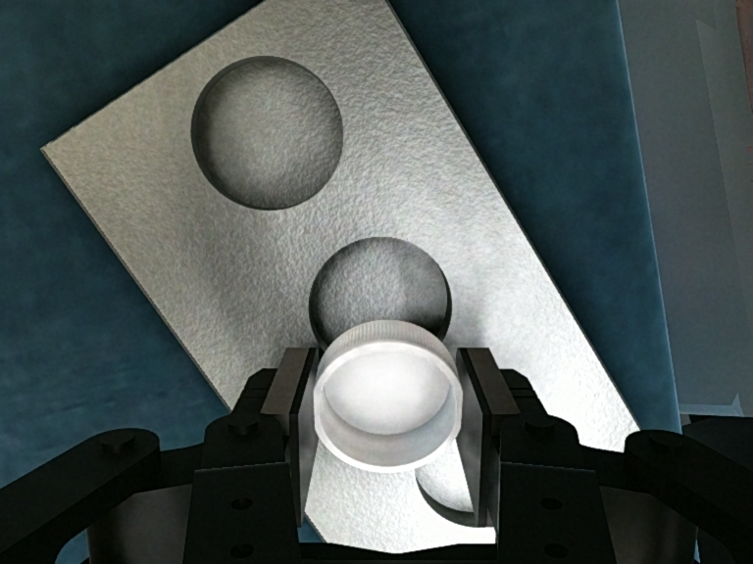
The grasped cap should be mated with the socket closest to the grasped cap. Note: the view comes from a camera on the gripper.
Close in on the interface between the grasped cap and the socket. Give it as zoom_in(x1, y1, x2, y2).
zoom_in(150, 134, 580, 564)
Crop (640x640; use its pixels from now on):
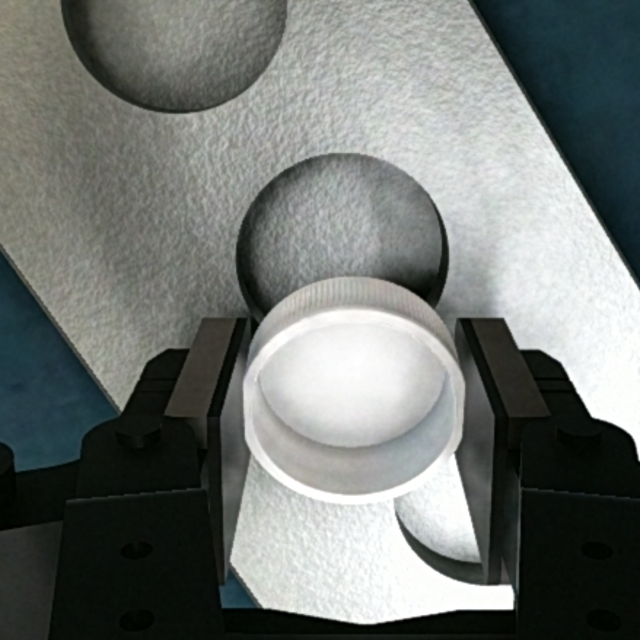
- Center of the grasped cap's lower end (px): [352, 363]
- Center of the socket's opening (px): [342, 259]
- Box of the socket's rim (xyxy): [235, 152, 449, 361]
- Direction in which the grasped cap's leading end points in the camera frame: [0.00, -0.39, 0.92]
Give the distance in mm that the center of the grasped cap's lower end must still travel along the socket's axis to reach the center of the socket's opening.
Can't tell exactly from nearly end-on: probably 0 to 12 mm. A side view would settle it.
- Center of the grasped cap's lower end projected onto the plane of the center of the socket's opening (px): [349, 353]
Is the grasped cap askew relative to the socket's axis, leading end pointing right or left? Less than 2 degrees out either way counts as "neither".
Right
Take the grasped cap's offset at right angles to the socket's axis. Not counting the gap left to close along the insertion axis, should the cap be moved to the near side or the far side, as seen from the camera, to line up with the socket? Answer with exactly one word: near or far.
near
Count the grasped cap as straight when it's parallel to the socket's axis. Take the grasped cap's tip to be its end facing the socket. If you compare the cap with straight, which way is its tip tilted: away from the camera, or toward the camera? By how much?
Toward the camera, 12 degrees
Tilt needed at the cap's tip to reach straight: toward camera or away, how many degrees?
Away, 12°
